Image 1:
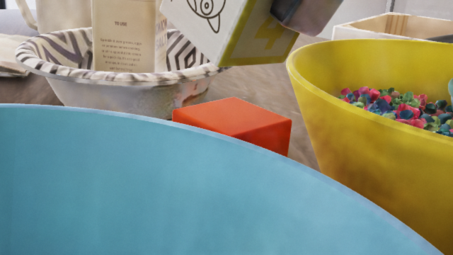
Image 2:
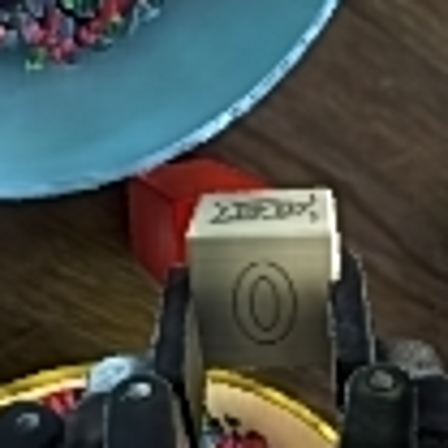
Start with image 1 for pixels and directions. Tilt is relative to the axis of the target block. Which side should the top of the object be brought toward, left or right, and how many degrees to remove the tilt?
Left, 19°

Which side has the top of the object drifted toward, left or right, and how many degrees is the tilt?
Right, 19°

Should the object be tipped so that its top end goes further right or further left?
left

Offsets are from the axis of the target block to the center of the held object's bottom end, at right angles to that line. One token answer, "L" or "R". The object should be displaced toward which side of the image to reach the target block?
R

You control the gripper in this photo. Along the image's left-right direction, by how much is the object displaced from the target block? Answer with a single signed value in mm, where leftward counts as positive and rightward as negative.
+4.9 mm

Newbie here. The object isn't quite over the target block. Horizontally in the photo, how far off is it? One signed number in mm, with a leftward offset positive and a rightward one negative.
+4.9 mm

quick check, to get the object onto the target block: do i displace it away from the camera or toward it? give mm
away from the camera, 2.6 mm

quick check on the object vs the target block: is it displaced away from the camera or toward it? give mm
toward the camera, 2.6 mm

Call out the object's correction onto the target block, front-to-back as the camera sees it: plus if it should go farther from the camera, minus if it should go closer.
+2.6 mm

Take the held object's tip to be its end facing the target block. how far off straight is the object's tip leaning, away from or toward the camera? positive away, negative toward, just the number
+13°

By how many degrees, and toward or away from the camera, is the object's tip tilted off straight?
13 degrees, away from the camera.

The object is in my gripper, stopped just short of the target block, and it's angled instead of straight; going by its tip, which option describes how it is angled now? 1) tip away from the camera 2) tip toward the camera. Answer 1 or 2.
1
